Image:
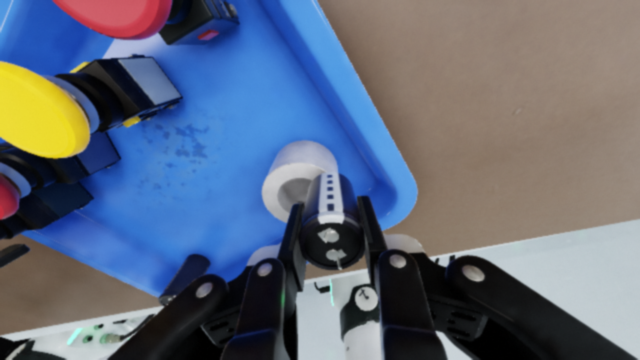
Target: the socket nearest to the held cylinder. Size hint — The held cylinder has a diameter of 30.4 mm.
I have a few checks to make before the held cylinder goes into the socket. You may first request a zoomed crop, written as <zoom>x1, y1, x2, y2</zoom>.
<zoom>230, 130, 440, 340</zoom>
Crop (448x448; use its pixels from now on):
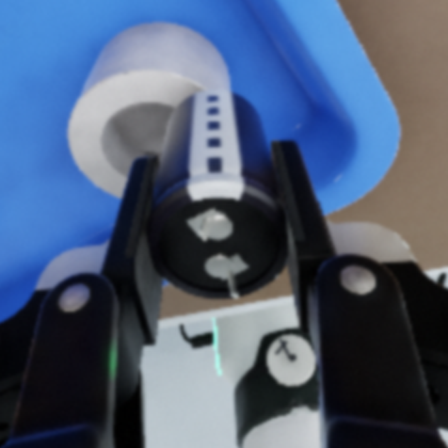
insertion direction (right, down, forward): [0.02, -0.53, 0.84]
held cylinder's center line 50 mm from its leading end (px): [218, 240]
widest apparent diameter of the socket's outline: 103 px
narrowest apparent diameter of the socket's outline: 81 px
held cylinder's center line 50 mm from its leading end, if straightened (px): [221, 268]
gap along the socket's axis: 8.3 mm
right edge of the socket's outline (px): [203, 148]
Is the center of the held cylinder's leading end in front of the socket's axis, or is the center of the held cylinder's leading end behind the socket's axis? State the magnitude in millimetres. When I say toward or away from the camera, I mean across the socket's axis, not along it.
in front, 13.0 mm
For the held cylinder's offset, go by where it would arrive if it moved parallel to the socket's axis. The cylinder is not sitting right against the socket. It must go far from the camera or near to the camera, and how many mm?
Far from the camera, by 13.0 mm.
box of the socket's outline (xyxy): [100, 102, 203, 183]
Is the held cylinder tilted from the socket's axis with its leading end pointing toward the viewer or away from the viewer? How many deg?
away, 9°
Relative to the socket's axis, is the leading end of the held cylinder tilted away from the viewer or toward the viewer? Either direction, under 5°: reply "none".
away
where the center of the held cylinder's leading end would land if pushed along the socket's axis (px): [214, 118]
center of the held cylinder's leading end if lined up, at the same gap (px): [149, 161]
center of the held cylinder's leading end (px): [214, 133]
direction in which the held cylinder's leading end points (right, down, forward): [0.04, -0.39, 0.92]
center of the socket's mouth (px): [152, 145]
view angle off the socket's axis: 38°
